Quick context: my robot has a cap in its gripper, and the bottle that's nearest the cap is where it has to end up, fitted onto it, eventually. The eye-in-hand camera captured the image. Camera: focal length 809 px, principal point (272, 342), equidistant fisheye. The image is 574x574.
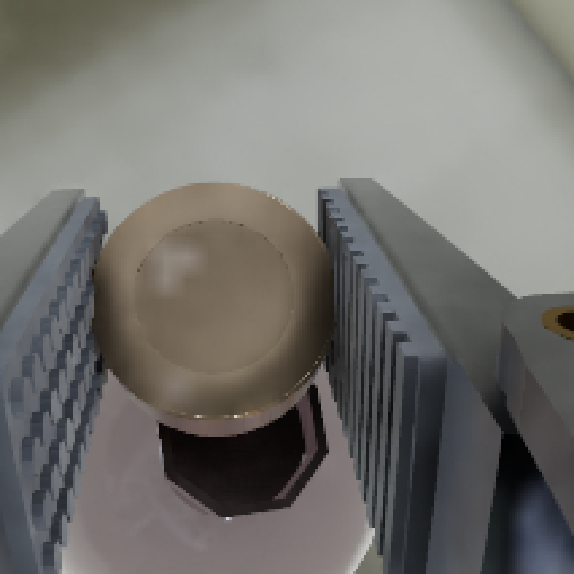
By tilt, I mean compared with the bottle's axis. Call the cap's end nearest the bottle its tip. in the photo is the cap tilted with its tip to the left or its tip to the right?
right

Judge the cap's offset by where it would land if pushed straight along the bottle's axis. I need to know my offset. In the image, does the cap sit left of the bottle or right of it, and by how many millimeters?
Left of it, 4.0 mm

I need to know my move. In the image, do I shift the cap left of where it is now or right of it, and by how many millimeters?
Right of it, 4.0 mm

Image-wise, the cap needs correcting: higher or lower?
Lower

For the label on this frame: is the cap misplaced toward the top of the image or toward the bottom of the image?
Top
